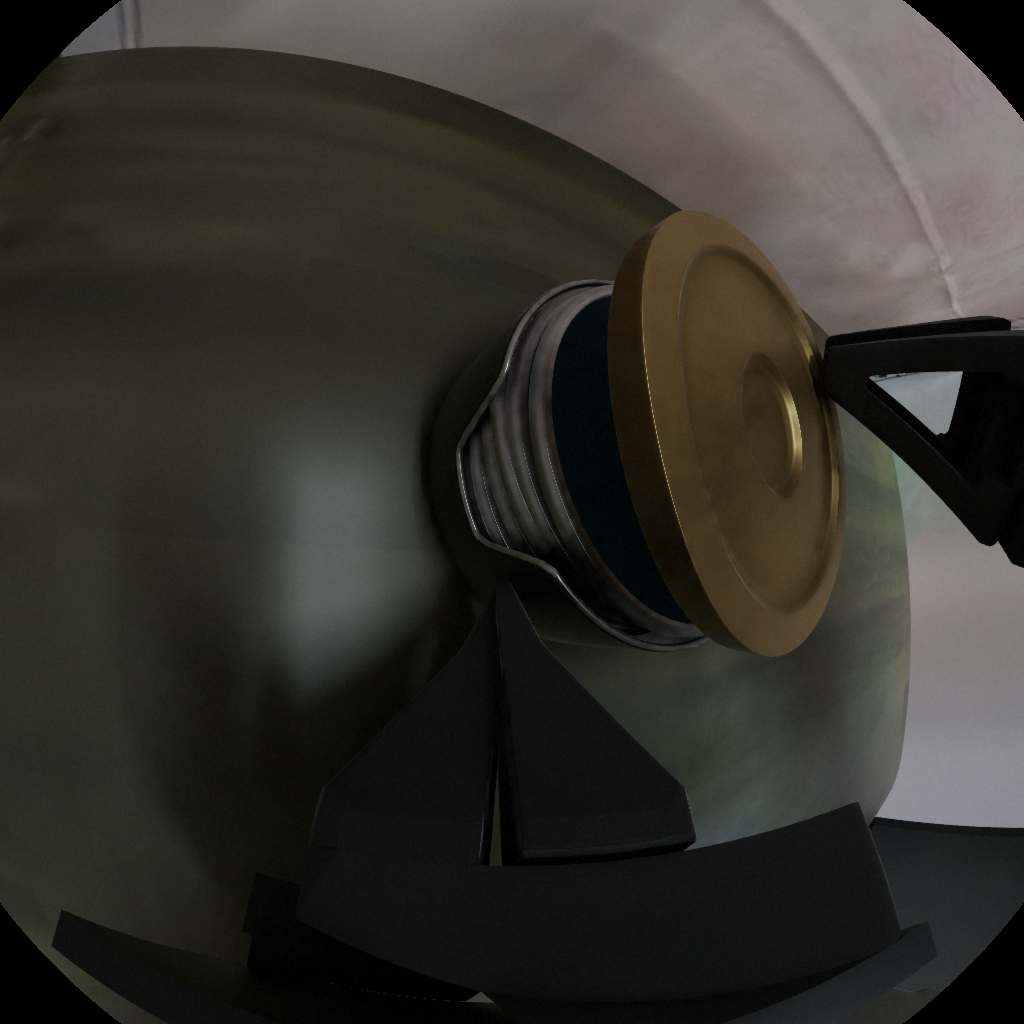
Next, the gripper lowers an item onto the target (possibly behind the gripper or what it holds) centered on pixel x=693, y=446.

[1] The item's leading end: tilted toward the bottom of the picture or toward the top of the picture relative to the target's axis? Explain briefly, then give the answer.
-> Leading end at x=756, y=428
10 mm back along its center line: x=790, y=421
If it were straight, that would be at x=789, y=416
The difference has a component of 4.8 px toward the bottom of the picture
At about 4.13 px/mm, that's 4.8 / 4.13 = 1.2 mm
Its tail end leans asin(1.2 / 10) = 7° that way, so its leading end points toward the top of the picture
=> up

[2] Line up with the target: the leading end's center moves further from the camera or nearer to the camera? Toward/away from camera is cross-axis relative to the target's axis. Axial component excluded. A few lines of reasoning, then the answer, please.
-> Leading end at x=756, y=428, target at x=693, y=446
Gap along the axis ≈ 21.8 mm
Pushed straight on, it lands at x=692, y=449
Its miss has a component of 2.0 px nearer to the camera
Scale that way ≈ 1.89 px/mm
Offset = 2.0 / 1.89 = 1.1 mm
=> further

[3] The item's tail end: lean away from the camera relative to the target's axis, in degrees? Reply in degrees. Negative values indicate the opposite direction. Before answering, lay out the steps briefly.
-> If it were straight, the item would be seen about 65° from end-on
It's seen about 65° from end-on
Its tail end leans 65 - 65 = 0°
=> 0

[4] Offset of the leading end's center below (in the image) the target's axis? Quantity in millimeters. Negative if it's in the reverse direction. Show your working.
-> Leading end at x=756, y=428, target at x=693, y=446
Gap along the axis ≈ 21.8 mm
Pushed straight on, it lands at x=692, y=449
Its miss has a component of 2.8 px toward the bottom of the picture
Scale that way ≈ 3.5 px/mm
Offset = 2.8 / 3.5 = 0.8 mm
=> +0.8
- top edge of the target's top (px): x=626, y=282
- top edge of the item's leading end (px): x=691, y=231
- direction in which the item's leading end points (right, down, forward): [-0.53, 0.06, 0.84]
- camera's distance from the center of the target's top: 13.1 cm
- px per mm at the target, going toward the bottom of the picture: 3.5
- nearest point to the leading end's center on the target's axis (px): x=757, y=424
